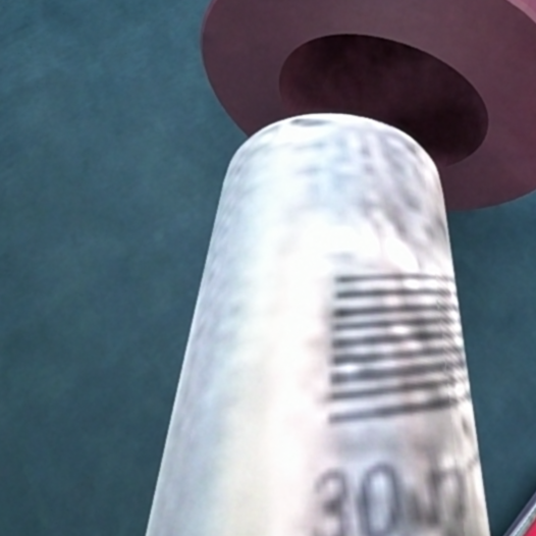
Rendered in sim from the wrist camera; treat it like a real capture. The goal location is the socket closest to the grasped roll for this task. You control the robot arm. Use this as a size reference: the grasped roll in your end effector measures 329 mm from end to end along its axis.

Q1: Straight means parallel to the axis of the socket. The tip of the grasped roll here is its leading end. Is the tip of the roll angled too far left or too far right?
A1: Too far left
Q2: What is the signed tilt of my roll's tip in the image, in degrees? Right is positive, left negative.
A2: -13°
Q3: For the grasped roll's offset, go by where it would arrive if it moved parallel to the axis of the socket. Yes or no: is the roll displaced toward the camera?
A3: No
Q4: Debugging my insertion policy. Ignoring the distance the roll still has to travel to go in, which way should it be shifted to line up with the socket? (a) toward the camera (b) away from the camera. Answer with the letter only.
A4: a
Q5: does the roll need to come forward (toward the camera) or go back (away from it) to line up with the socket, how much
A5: forward, 1.3 mm
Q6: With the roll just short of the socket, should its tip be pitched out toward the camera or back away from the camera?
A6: Out toward the camera
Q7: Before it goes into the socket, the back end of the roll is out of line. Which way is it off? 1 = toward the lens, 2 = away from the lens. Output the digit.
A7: 1
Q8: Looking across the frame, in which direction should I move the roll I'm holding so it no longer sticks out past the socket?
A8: To the right.
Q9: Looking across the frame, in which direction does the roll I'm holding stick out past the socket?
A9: To the left.
